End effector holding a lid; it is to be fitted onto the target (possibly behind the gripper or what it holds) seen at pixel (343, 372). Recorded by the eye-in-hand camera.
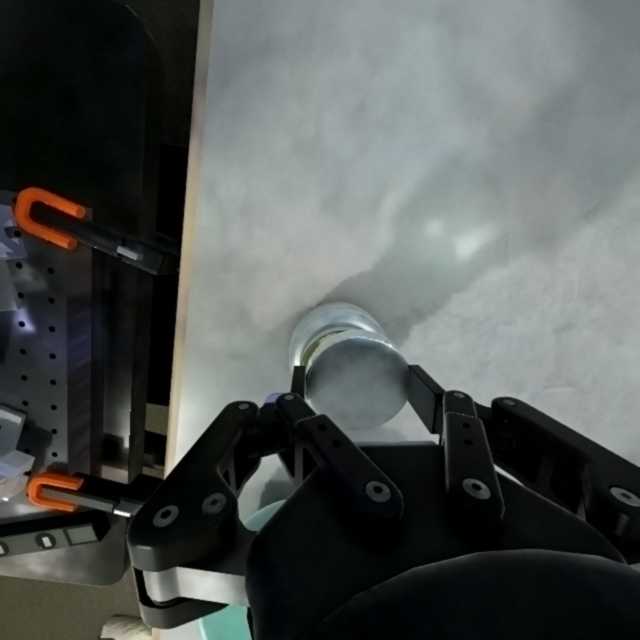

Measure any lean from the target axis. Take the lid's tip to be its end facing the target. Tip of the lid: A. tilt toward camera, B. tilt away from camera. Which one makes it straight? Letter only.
B

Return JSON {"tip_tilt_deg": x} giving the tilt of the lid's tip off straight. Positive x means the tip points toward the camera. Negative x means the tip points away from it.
{"tip_tilt_deg": 5}

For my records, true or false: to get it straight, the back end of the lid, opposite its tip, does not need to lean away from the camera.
True

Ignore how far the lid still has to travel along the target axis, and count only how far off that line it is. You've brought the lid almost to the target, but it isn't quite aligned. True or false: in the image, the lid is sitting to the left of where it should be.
False

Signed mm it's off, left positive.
-6.9 mm

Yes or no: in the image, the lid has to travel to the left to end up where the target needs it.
Yes
